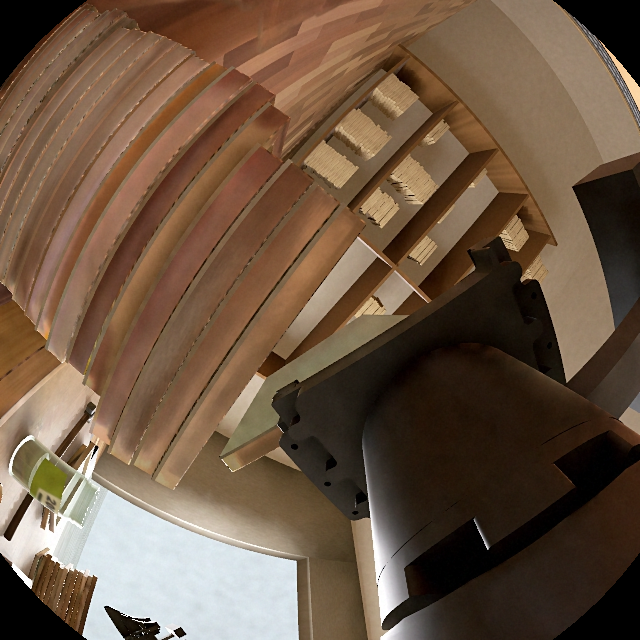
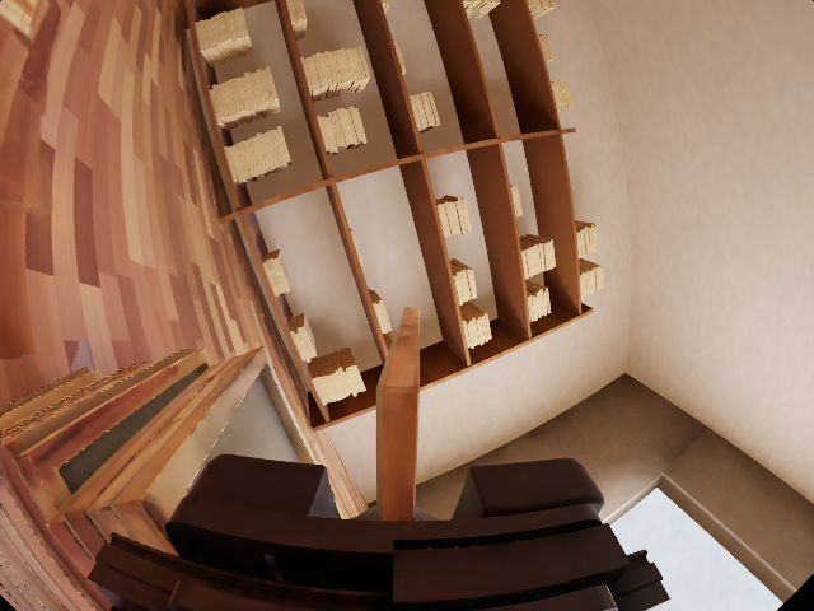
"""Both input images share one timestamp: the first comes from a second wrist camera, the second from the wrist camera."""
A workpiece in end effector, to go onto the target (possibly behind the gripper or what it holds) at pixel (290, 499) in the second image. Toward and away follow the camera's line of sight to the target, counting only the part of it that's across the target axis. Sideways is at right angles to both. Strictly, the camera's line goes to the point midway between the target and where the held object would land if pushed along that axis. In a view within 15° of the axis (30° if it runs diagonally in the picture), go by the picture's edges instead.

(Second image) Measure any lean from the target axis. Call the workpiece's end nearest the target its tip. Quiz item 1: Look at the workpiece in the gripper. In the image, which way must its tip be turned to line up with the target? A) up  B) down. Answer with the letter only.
B

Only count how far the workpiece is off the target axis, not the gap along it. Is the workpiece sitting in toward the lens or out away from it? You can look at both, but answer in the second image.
out

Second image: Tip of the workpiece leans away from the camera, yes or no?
Yes

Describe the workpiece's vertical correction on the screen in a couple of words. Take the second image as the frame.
Move it down
